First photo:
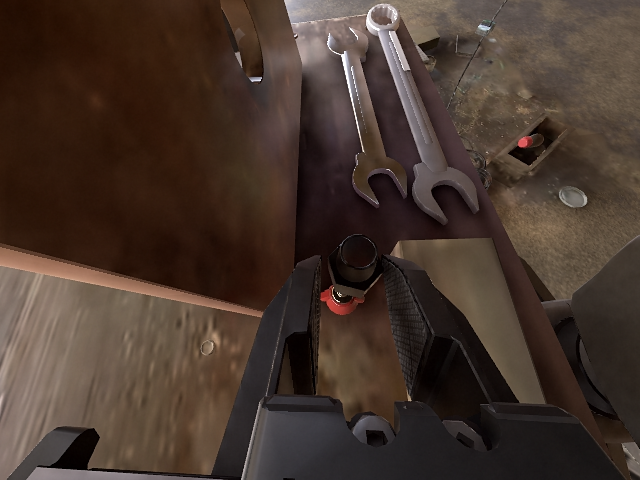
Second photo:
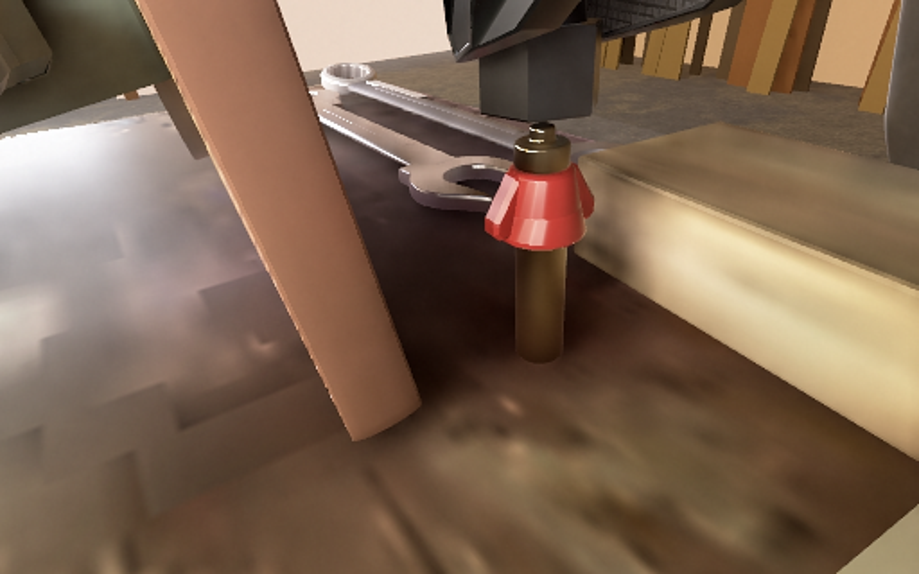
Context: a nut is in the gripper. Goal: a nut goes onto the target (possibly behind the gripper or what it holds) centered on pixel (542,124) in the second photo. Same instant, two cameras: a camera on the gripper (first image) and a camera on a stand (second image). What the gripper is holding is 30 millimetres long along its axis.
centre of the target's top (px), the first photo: (342, 290)
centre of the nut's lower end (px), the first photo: (352, 273)
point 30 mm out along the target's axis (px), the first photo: (344, 274)
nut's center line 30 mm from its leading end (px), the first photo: (359, 251)
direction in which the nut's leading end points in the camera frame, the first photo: [0.04, 0.42, 0.91]
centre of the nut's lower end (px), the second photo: (540, 109)
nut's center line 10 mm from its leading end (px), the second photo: (541, 56)
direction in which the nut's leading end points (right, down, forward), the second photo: [0.05, 0.88, 0.48]
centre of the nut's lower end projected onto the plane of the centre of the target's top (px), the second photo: (540, 112)
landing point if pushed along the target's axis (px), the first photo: (352, 274)
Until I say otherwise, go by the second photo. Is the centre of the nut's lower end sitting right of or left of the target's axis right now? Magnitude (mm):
0 mm
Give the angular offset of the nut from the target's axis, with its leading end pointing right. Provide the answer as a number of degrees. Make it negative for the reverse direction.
0
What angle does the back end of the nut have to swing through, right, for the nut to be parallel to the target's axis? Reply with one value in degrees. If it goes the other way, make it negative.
0
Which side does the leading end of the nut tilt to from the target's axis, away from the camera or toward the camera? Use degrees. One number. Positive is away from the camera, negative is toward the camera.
-2
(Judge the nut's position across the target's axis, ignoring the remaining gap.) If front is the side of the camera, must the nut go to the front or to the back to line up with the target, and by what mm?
To the front, 9 mm.
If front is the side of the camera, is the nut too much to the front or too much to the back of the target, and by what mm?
Too much to the back, 9 mm.
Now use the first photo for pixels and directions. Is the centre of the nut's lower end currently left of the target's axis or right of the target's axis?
right
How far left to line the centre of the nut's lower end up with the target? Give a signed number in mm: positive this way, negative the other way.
5
